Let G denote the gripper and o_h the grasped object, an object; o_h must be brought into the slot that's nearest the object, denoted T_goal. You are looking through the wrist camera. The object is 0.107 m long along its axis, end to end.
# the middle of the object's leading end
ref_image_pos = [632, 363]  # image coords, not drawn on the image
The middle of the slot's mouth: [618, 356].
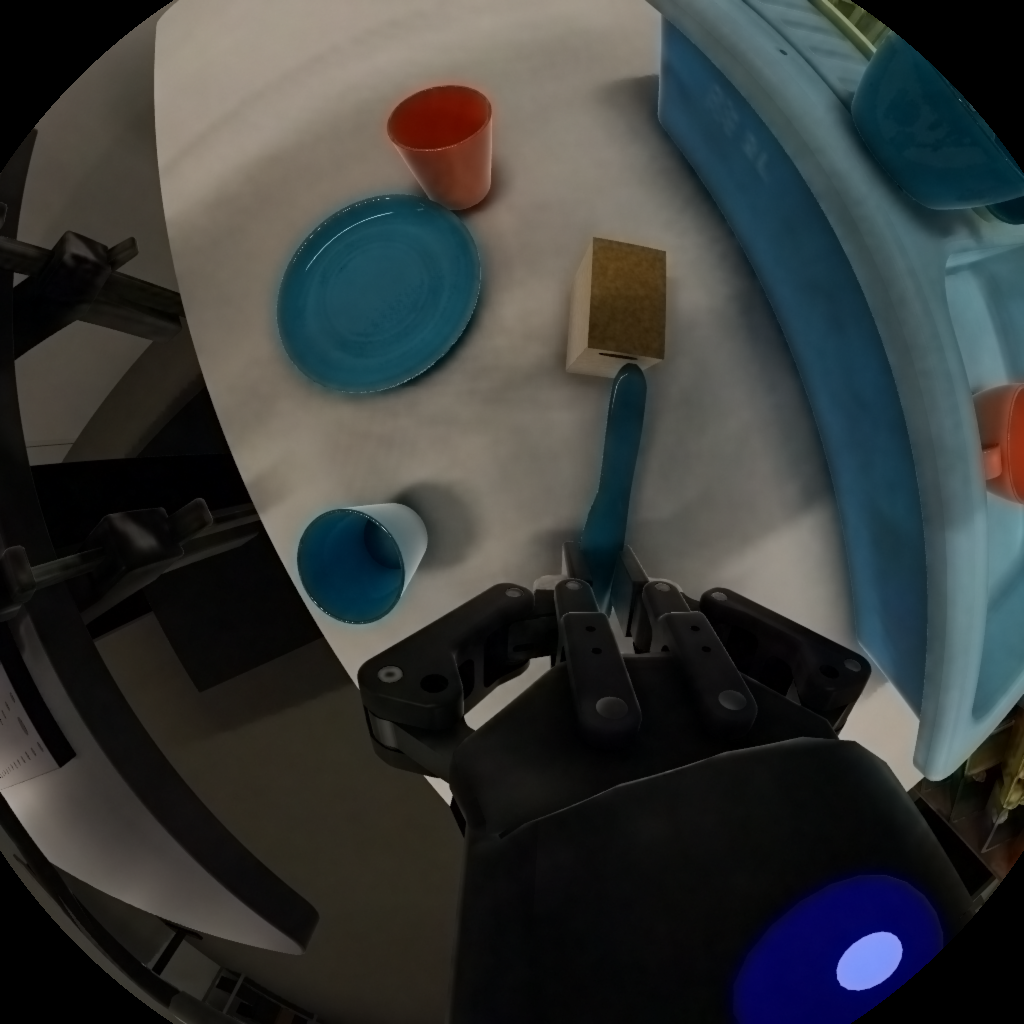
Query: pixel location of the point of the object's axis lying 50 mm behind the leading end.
[614, 500]
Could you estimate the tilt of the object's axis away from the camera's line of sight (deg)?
88 deg
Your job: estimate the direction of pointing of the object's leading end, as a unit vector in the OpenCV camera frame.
[0.08, -0.94, -0.33]
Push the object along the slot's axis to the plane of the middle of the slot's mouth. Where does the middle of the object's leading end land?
[632, 360]
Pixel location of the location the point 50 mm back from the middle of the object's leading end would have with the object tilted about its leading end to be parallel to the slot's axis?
[619, 506]
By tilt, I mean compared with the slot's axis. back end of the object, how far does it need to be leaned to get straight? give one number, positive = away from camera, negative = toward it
-11°
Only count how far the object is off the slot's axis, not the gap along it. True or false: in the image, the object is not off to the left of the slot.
True
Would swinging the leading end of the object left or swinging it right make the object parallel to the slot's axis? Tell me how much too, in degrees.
Left, 3 deg
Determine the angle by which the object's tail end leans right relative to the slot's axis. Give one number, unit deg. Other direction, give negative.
-3
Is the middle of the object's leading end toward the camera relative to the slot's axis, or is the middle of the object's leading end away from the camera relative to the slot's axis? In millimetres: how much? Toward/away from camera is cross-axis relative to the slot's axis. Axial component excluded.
Away, 4 mm
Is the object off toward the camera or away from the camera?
away from the camera
